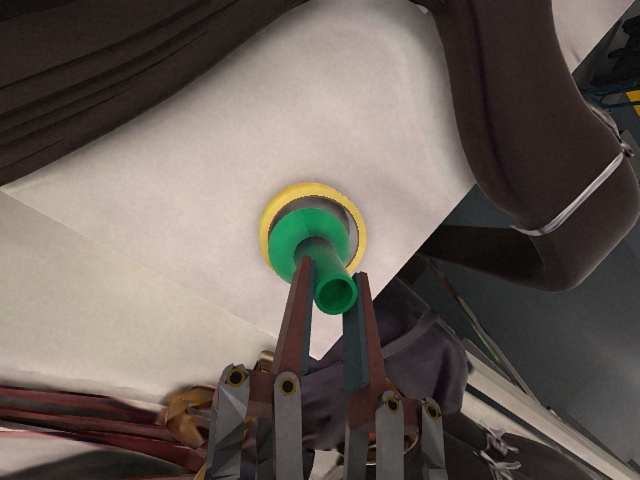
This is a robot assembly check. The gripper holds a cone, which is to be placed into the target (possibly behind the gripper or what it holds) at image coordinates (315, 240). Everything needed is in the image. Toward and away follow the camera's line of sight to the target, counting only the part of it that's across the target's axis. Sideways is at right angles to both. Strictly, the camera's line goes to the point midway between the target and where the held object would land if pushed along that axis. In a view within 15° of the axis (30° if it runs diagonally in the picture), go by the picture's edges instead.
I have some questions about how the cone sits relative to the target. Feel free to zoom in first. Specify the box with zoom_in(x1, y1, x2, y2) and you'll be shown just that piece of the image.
zoom_in(190, 130, 390, 330)
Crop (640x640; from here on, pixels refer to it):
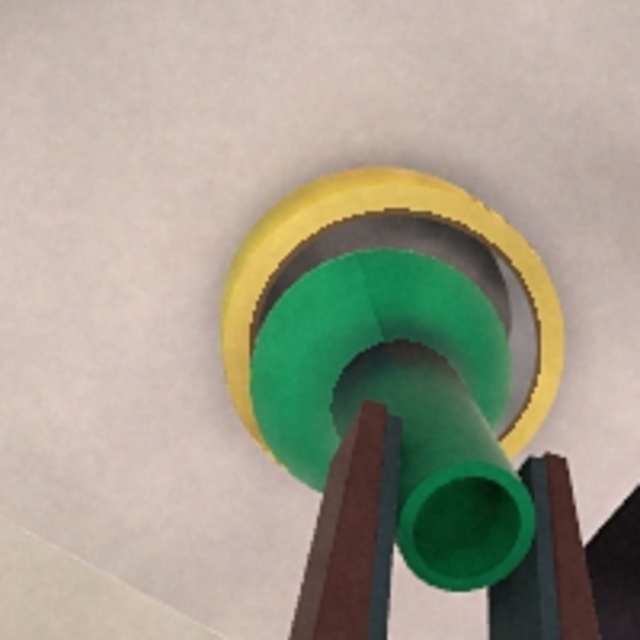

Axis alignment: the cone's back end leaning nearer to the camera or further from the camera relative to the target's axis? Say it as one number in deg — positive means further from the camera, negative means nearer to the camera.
-3

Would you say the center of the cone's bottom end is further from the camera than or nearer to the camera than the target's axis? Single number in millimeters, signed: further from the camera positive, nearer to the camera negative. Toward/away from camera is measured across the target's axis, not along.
1.2

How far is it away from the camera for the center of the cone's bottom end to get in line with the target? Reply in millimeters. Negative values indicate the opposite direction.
-1.2

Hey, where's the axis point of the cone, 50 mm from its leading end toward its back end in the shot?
[417, 445]

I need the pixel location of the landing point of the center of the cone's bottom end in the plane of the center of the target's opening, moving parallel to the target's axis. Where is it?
[378, 367]

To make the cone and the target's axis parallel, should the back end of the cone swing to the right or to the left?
left

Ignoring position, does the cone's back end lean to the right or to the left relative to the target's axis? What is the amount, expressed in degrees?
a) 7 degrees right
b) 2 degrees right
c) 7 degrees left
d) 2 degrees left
b

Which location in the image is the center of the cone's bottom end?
[382, 379]

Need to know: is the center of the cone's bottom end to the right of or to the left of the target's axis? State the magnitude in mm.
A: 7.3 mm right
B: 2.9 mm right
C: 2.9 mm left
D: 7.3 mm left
D

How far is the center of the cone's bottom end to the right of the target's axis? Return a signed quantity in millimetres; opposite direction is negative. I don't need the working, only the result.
-7.3

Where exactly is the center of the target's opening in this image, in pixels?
[400, 352]

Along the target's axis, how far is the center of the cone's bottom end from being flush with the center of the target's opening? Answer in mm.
Unclear at this size: about 6 to 30 mm. A closer look would help.
